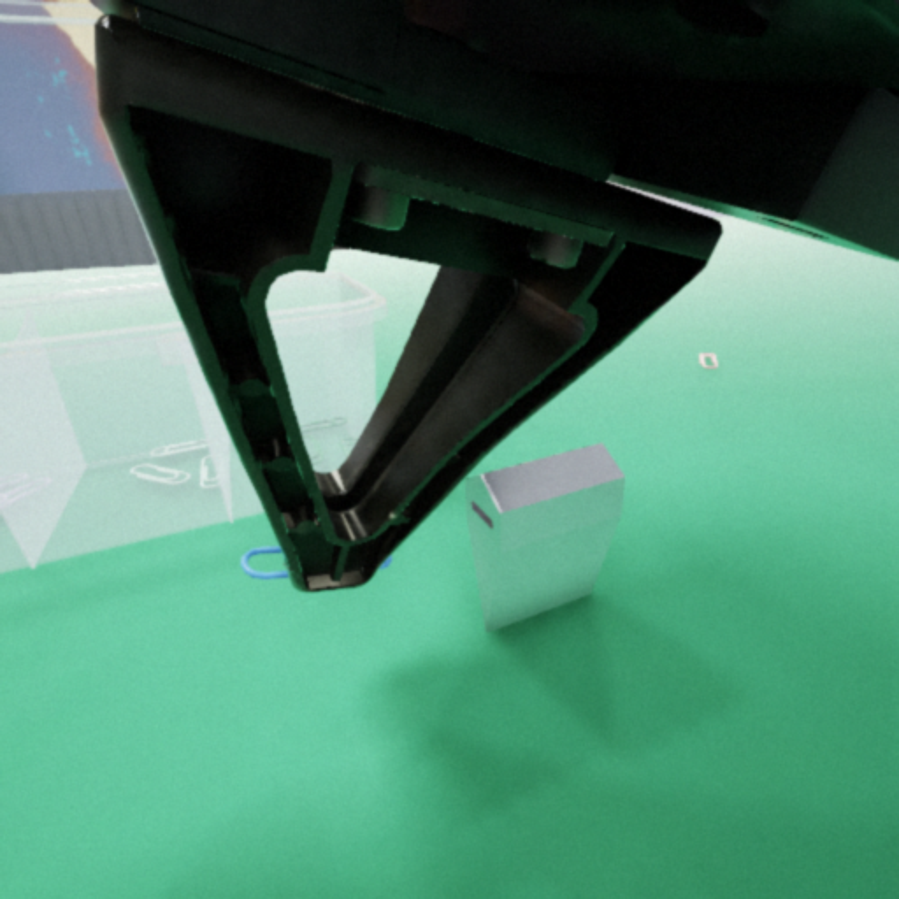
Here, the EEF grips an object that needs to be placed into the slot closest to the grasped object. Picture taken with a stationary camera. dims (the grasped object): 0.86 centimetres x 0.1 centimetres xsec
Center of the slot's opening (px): [481, 514]
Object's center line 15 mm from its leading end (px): [317, 557]
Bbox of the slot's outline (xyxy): [471, 500, 492, 529]
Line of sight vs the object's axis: 65.0°
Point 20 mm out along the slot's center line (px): [389, 541]
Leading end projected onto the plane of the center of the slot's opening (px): [479, 526]
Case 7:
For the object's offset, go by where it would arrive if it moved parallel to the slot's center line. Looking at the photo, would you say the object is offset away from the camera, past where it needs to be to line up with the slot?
Yes
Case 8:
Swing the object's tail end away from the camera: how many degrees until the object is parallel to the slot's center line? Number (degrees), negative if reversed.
+14.3
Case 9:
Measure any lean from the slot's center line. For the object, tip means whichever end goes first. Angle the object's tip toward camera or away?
toward
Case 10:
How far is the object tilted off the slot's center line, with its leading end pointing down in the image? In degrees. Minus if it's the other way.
+12.0
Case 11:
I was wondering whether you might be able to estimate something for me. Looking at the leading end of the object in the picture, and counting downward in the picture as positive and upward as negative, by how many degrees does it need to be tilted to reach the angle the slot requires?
-12.0°
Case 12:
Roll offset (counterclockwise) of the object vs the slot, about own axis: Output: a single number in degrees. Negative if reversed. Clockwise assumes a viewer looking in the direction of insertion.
-12.4
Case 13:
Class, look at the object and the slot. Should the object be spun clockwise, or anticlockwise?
anticlockwise
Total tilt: 18.6°
